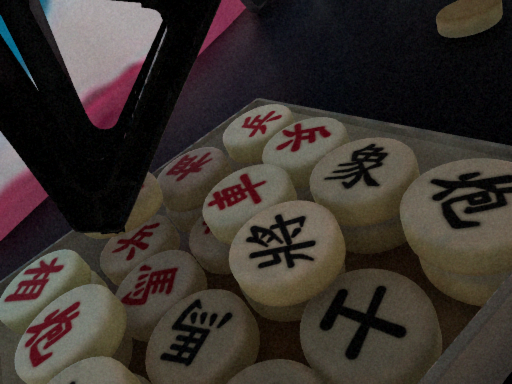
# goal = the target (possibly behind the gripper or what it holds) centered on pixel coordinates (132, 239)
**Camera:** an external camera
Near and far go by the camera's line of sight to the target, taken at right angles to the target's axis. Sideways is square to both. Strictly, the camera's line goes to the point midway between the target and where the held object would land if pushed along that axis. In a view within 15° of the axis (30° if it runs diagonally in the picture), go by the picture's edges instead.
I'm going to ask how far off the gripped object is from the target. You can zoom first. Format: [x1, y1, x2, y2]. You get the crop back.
[30, 170, 180, 320]
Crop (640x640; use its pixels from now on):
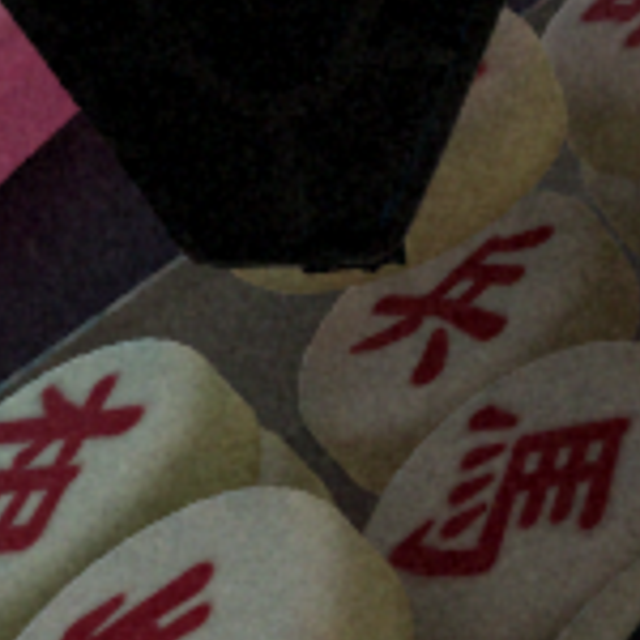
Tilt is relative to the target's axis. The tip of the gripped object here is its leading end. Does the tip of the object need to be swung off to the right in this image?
Yes.
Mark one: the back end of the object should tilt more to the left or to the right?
left
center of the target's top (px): (439, 298)
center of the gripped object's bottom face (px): (405, 188)
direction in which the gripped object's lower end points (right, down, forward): [0.26, 0.83, 0.50]
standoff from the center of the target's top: 9.8 mm
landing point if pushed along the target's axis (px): (476, 279)
